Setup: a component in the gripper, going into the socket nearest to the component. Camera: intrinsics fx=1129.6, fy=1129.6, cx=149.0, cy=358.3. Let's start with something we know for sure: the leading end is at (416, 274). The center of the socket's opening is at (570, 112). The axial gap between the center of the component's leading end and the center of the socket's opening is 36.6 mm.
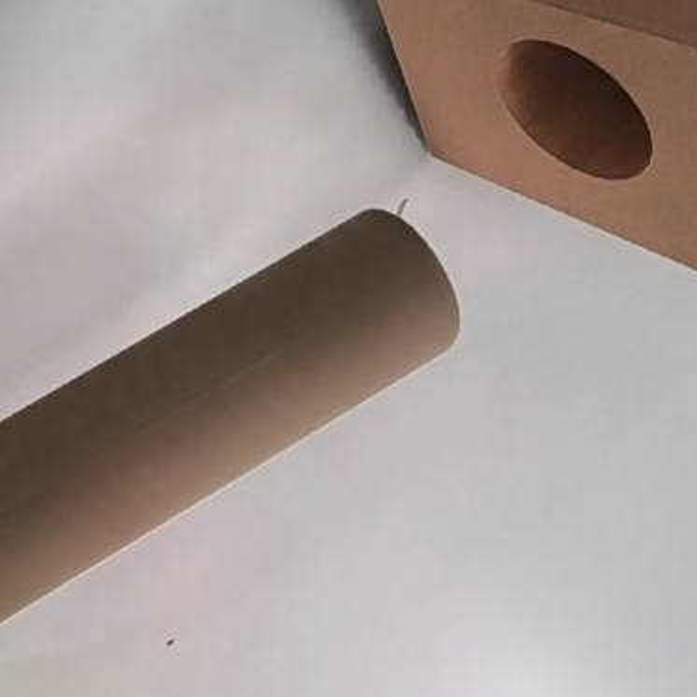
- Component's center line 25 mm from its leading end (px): (283, 353)
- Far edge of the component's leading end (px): (396, 294)
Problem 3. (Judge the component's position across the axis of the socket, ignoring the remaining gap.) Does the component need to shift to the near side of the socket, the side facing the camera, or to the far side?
near
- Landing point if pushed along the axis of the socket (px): (565, 116)
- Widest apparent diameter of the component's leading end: 159 px
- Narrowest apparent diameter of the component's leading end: 60 px
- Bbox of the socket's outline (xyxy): [495, 39, 652, 180]
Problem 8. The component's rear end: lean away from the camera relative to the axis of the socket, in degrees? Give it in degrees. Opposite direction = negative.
-2
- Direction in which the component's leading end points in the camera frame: [0.86, -0.50, 0.14]
